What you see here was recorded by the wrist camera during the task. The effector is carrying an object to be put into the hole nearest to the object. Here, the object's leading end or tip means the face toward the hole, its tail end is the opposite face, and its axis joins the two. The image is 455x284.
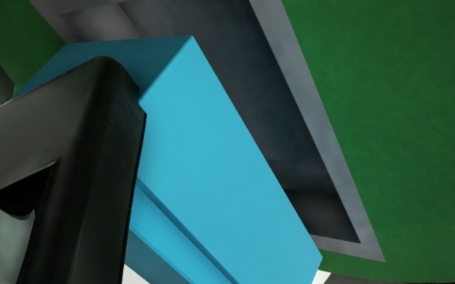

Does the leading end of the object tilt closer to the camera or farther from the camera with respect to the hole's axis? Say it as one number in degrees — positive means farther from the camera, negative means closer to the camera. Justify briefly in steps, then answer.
If it were straight, the object would be seen about 65° from end-on
It's seen about 67° from end-on
Its tail end leans 67 - 65 = 2° farther from the camera, so its leading end points closer to the camera
So: -2
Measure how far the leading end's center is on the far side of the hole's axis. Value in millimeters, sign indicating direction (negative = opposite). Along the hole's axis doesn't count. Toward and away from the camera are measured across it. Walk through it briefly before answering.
Leading end at (211, 164), hole at (232, 146)
Gap along the axis ≈ 3.6 mm
Pushed straight in, it lands at (218, 150)
Its miss has a component of 10.1 px farther from the camera
Scale that way ≈ 2.29 px/mm
Offset = 10.1 / 2.29 = 4.4 mm
So: 4.4
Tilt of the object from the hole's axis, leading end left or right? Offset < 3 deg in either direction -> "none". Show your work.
Leading end at (211, 164)
20 mm back along its center line: (157, 248)
If it were straight, that would be at (165, 251)
The difference has a component of 8.6 px left
At about 5.44 px/mm, that's 8.6 / 5.44 = 1.6 mm
Its tail end leans asin(1.6 / 20) = 5° that way, so its leading end points right
So: Right
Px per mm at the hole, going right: 5.0
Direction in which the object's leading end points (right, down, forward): [0.47, -0.76, 0.45]
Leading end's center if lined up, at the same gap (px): (225, 160)
